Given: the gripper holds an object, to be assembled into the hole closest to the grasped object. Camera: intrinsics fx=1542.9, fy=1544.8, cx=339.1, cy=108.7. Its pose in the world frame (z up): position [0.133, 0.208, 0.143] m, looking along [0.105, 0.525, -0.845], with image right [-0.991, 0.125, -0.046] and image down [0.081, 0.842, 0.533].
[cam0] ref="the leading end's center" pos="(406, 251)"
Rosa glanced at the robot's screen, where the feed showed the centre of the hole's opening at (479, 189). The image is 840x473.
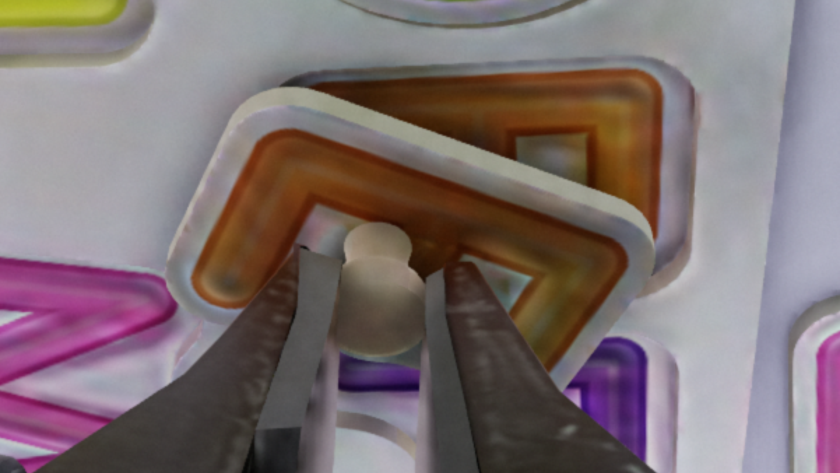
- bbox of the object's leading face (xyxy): [174, 86, 649, 390]
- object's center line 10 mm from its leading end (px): (404, 322)
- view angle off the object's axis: 43°
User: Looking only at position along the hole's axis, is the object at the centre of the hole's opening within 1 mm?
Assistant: no
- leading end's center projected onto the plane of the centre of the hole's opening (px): (407, 189)
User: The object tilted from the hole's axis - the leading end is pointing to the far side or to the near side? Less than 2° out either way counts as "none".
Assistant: near side
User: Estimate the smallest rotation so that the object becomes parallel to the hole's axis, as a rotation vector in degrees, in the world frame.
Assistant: [6, -1, 0]
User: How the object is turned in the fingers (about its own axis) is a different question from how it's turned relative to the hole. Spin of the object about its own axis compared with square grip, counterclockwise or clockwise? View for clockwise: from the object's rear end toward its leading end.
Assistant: clockwise
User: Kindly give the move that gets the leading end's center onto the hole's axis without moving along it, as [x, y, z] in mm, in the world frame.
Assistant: [-7.6, 0.7, 0.0]
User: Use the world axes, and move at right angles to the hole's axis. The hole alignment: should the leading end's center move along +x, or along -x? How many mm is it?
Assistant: -x, 7.6 mm
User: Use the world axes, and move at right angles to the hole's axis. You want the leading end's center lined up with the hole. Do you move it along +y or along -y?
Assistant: +y
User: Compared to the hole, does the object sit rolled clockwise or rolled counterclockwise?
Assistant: clockwise
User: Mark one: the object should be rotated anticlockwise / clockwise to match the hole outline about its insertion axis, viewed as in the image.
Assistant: anticlockwise
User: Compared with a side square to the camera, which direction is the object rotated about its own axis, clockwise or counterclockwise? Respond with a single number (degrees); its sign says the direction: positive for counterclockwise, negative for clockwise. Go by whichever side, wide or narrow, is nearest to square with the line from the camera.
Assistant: -23
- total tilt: 6°
